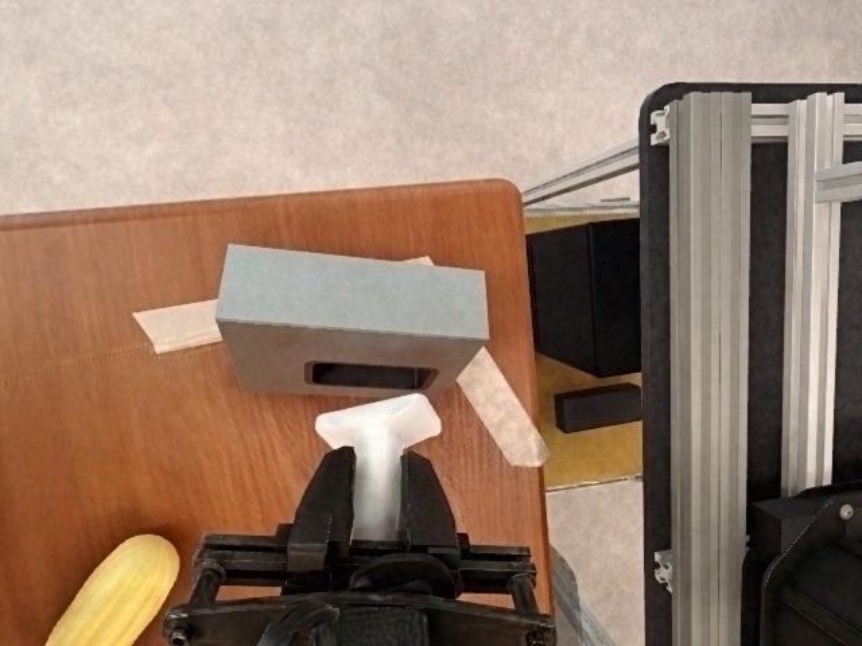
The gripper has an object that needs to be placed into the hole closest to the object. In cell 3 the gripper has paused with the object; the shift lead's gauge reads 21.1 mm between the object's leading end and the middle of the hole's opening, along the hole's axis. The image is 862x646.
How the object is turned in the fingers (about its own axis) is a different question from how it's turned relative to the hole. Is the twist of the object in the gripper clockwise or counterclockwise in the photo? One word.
counterclockwise
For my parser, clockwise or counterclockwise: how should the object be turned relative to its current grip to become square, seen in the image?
clockwise
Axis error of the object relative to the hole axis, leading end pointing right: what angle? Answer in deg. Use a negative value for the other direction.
1.0
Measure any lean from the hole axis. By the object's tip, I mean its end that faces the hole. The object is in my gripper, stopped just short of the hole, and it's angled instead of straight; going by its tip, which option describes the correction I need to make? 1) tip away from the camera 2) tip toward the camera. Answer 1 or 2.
2
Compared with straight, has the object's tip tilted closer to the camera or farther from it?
Farther from the camera.
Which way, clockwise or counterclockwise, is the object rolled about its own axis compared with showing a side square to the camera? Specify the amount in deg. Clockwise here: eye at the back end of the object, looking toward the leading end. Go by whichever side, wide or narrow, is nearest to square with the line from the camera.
counterclockwise, 24.5 degrees
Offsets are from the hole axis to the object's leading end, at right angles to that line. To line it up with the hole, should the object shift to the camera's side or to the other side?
the other side
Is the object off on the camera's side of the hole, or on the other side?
the camera's side
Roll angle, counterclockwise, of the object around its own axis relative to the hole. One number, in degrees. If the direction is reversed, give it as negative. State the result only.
30.9
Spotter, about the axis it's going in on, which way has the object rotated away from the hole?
Counterclockwise
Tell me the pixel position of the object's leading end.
[379, 419]
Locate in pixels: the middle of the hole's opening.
[370, 377]
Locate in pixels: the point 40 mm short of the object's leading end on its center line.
[374, 514]
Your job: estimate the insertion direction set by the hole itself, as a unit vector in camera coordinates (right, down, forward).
[-0.01, -0.90, 0.43]
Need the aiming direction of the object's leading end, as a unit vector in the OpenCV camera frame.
[-0.03, -0.73, 0.68]
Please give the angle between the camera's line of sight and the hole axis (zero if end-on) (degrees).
70.9 degrees
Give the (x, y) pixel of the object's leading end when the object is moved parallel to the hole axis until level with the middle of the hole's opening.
[380, 371]
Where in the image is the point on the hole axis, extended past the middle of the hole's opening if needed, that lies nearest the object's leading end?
[369, 423]
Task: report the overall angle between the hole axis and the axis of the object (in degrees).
17.9 degrees
